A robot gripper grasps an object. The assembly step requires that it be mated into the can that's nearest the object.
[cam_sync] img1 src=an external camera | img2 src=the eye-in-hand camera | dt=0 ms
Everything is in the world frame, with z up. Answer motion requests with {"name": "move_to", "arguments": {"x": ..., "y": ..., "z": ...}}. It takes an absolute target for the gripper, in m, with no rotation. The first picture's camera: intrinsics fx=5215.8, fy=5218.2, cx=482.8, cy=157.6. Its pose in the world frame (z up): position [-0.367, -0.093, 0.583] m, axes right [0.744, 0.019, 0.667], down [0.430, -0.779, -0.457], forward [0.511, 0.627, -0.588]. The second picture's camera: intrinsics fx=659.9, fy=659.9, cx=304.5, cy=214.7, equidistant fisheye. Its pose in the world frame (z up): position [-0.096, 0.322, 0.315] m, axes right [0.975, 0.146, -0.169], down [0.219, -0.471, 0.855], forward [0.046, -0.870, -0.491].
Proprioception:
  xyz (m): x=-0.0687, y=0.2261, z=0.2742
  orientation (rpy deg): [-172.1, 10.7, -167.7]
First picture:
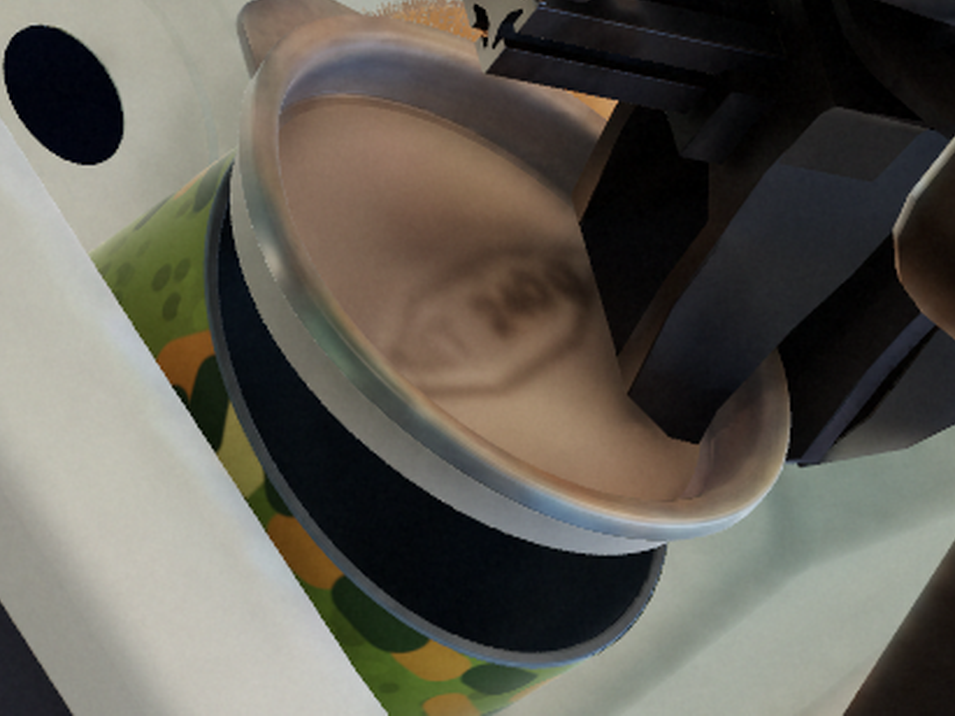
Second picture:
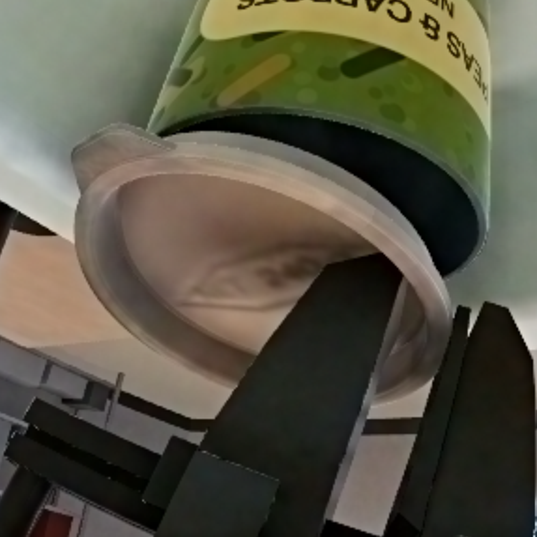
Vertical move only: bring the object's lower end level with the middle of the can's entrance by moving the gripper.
{"name": "move_to", "arguments": {"x": -0.0687, "y": 0.2261, "z": 0.2647}}
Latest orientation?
[-172.1, 10.7, -167.7]
